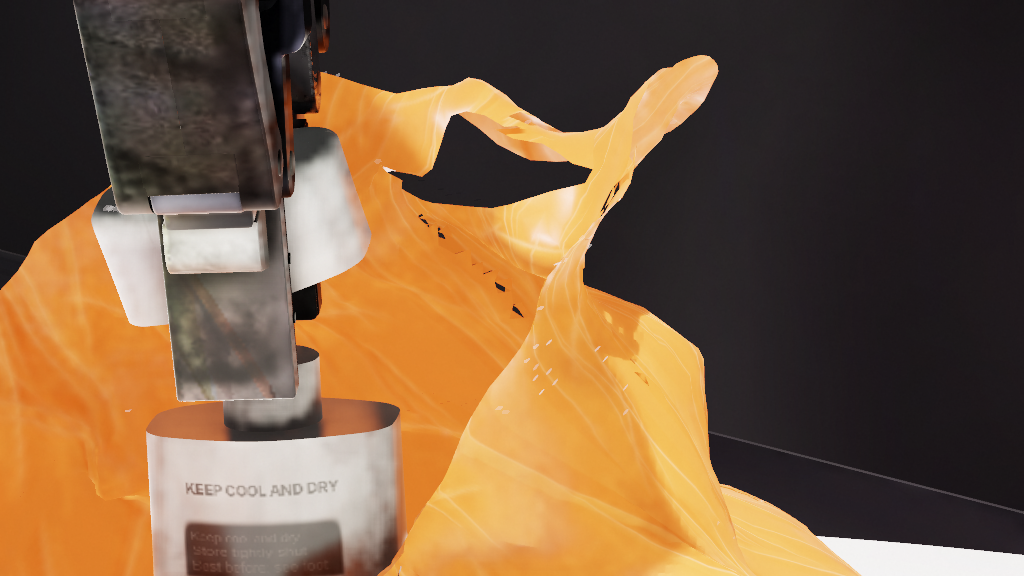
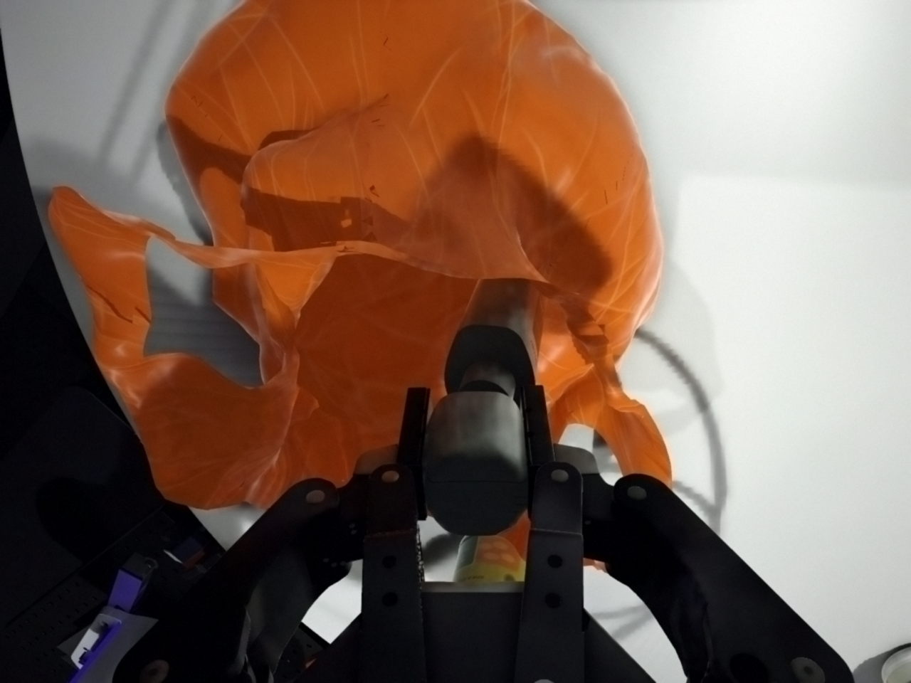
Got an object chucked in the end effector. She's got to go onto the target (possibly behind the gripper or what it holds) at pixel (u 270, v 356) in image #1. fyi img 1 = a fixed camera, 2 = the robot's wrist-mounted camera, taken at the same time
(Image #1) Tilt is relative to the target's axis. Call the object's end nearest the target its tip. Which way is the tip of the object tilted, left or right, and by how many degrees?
Right, 15.9 degrees
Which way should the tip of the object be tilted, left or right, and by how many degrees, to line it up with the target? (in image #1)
Left, 15.9 degrees
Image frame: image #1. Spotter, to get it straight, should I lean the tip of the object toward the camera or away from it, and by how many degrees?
Toward the camera, 7.4°
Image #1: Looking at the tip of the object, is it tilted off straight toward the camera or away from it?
Away
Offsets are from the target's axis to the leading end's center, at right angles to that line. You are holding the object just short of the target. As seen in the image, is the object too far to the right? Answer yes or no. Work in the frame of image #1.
No
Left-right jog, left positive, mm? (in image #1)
-2.6 mm
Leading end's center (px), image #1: (250, 277)
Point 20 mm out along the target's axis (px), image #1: (263, 247)
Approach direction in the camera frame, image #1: [0.04, 0.97, 0.22]
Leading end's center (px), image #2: (476, 438)
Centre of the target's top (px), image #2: (483, 402)
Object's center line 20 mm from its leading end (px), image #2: (477, 496)
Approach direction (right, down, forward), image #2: [0.20, -0.51, 0.84]
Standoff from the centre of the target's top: 14.6 mm
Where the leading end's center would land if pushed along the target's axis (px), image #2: (484, 409)
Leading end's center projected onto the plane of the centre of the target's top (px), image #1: (255, 356)
